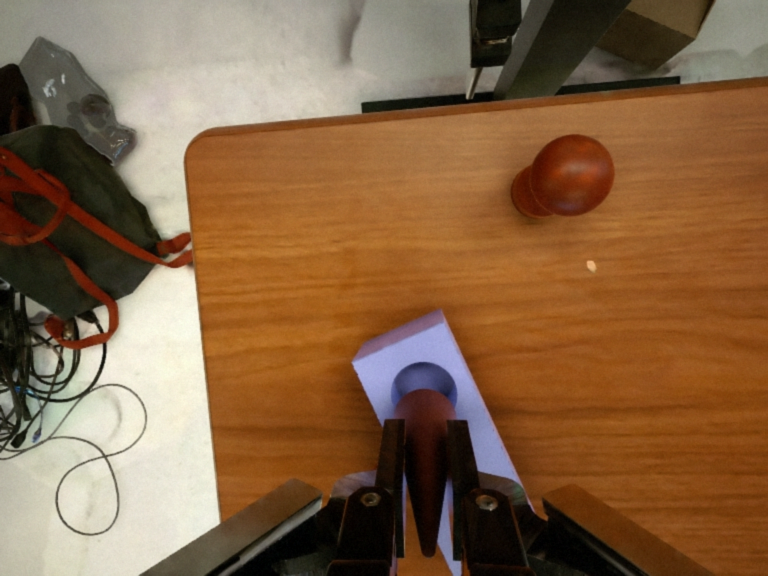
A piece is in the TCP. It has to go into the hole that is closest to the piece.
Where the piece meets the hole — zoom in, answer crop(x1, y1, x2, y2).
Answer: crop(240, 256, 560, 576)
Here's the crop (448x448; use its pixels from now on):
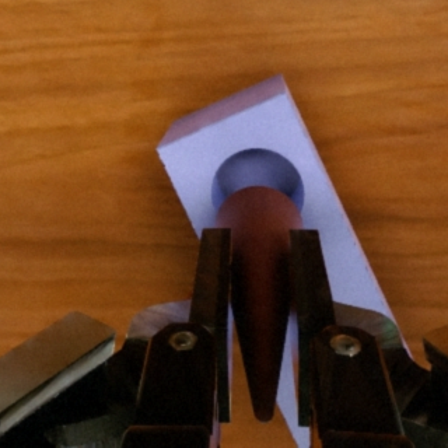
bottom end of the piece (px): [258, 228]
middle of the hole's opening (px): [257, 193]
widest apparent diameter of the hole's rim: 94 px
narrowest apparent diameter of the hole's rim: 90 px
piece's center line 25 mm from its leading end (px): [259, 270]
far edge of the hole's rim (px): [257, 239]
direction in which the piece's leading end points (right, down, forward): [0.08, -0.11, 0.99]
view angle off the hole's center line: 19°
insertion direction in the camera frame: [0.09, -0.10, 0.99]
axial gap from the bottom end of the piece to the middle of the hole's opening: 3 mm
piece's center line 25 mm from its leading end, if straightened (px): [258, 268]
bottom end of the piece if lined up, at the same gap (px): [257, 197]
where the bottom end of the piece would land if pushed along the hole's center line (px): [258, 225]

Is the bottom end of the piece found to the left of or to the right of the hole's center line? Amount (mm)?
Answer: 0 mm

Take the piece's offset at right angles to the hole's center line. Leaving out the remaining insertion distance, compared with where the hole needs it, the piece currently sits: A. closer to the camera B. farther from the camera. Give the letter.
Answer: B

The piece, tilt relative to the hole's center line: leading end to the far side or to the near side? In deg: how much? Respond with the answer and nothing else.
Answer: 1° to the near side

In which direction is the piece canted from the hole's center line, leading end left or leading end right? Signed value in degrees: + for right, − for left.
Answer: -1
